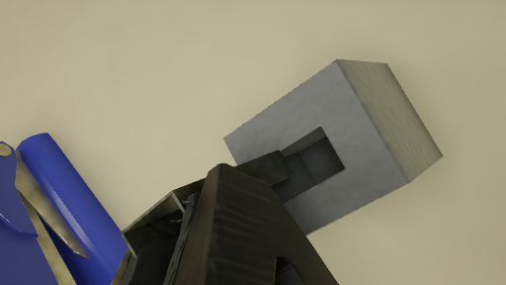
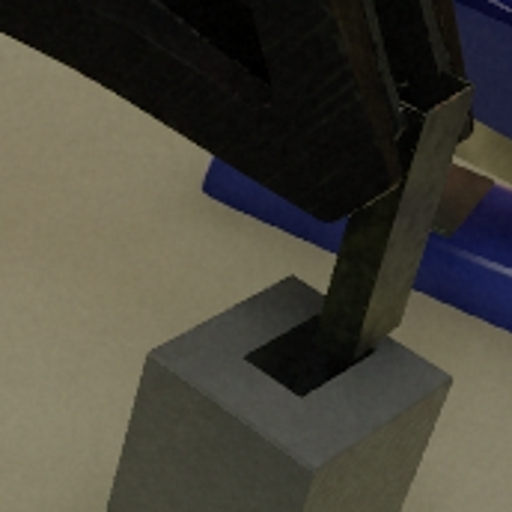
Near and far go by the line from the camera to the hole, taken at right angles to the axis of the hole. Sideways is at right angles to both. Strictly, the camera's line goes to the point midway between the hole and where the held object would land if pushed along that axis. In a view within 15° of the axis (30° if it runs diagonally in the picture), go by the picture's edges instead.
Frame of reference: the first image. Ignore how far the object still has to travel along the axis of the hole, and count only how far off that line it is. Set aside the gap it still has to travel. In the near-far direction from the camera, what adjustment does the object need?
Move it nearer the camera.
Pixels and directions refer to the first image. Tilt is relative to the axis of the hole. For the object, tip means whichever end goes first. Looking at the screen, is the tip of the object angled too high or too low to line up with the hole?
Too high
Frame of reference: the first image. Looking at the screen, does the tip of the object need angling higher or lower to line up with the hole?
Lower
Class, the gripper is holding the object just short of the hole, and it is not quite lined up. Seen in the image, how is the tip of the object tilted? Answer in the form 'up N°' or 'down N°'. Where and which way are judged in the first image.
up 3°
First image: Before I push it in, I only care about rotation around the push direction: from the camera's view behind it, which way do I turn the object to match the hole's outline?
Clockwise
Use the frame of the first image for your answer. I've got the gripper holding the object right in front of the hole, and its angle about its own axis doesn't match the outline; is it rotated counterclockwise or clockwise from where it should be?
It's rotated 4° counterclockwise from where it should be.
